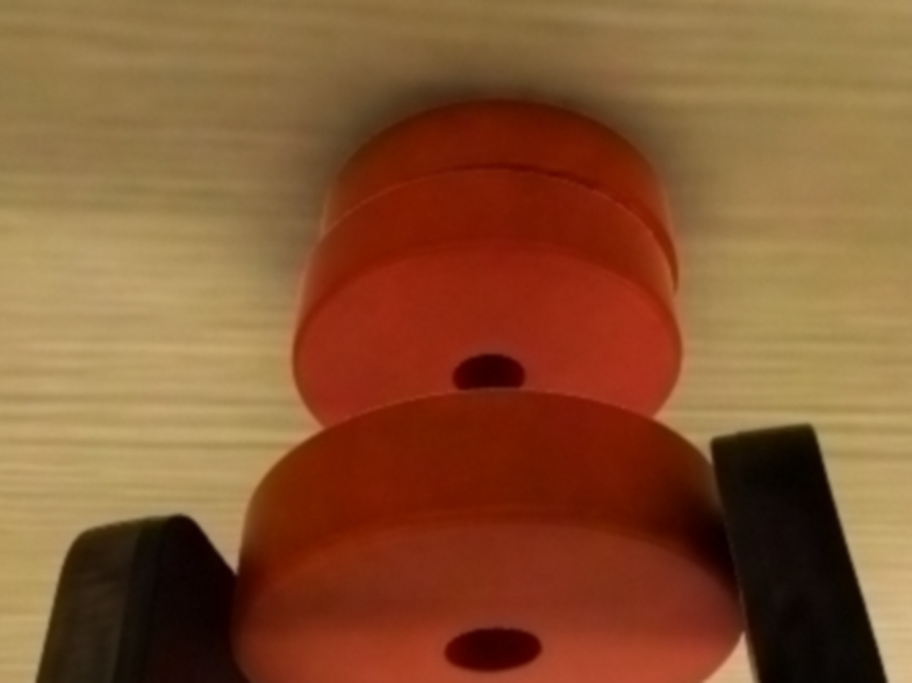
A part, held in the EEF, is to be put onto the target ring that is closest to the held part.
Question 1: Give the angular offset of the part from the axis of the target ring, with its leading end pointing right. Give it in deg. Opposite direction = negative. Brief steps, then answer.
Leading end at (488, 524)
10 mm back along its center line: (492, 654)
If it were straight, that would be at (490, 653)
The difference has a component of 1.6 px right
At about 14.3 px/mm, that's 1.6 / 14.3 = 0.1 mm
Its rear end leans asin(0.1 / 10) = 1° that way, so its leading end points left
Answer: -1
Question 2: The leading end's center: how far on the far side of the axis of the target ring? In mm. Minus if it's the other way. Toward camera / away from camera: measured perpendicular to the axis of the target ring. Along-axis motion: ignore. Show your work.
Leading end at (488, 524), target ring at (489, 377)
Gap along the axis ≈ 20.6 mm
Pushed straight on, it lands at (485, 313)
Its miss has a component of 63.5 px closer to the camera
Scale that way ≈ 6.83 px/mm
Offset = 63.5 / 6.83 = 9.3 mm
Answer: -9.3
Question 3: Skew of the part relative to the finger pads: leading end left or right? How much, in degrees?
0°
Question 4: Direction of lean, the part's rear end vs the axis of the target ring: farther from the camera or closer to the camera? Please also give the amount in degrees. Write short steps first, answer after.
Leading end at (488, 524)
10 mm back along its center line: (492, 654)
If it were straight, that would be at (490, 653)
The difference has a component of 0.4 px farther from the camera
At about 6.4 px/mm, that's 0.4 / 6.4 = 0.1 mm
Its rear end leans asin(0.1 / 10) = 1° that way, so its leading end points closer to the camera
Answer: farther, 1°
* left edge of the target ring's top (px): (290, 383)
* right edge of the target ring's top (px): (684, 371)
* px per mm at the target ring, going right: 10.7
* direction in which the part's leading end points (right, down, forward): [-0.06, -0.69, 0.72]
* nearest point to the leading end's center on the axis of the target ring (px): (493, 584)
